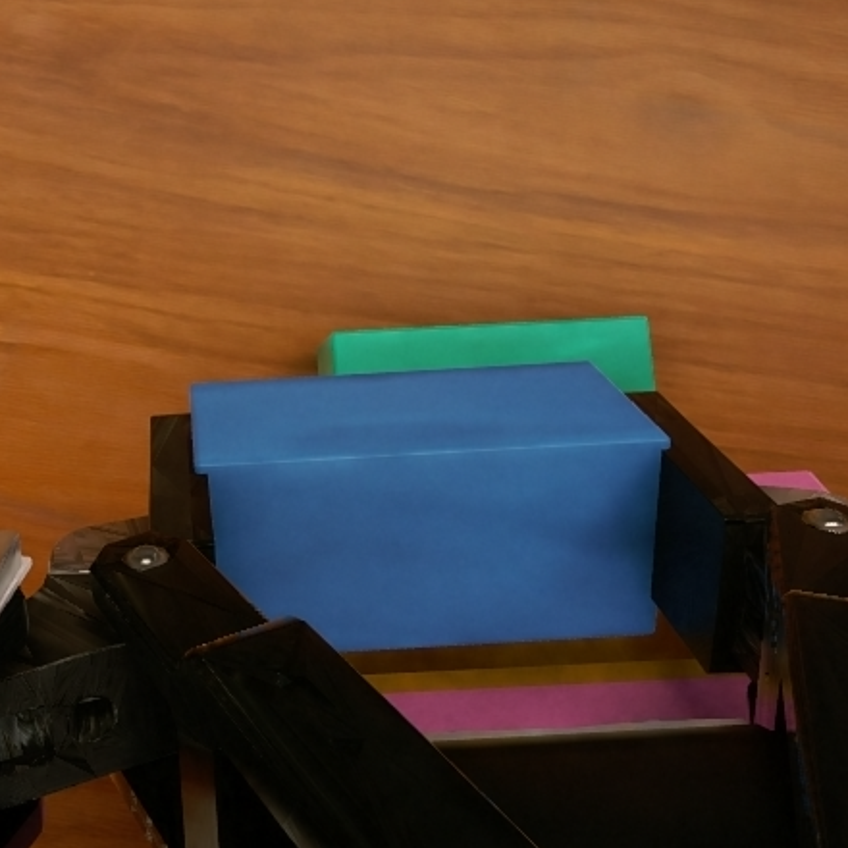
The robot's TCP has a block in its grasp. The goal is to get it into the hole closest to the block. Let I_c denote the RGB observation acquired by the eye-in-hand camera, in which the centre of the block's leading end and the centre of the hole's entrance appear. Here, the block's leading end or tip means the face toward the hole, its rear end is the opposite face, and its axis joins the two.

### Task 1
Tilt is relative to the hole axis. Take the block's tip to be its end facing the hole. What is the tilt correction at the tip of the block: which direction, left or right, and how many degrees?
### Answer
Left, 2°

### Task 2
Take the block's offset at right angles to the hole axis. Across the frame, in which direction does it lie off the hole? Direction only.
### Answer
left

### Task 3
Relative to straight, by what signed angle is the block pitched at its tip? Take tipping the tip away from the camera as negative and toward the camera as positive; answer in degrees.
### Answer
+8°

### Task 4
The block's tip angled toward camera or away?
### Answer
toward

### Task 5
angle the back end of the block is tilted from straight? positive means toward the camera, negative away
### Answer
-8°

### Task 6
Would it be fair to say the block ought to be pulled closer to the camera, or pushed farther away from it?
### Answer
pushed

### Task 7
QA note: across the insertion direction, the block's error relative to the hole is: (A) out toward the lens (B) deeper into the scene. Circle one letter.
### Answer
A
